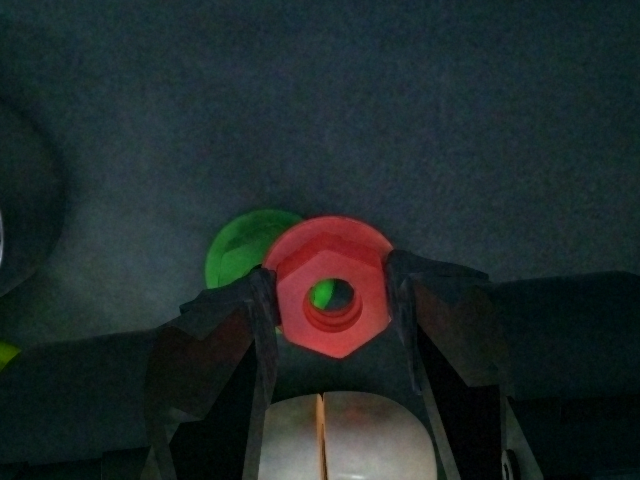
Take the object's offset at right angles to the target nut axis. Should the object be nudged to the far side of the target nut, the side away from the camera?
Yes
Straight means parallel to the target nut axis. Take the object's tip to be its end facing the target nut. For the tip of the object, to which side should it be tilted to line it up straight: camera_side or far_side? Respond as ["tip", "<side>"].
["tip", "far_side"]
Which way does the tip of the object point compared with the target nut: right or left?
Left
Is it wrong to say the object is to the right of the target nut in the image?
No
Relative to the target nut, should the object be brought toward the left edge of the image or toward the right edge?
It should be brought toward the left edge.
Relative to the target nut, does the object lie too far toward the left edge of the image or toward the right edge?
It lies too far toward the right edge.
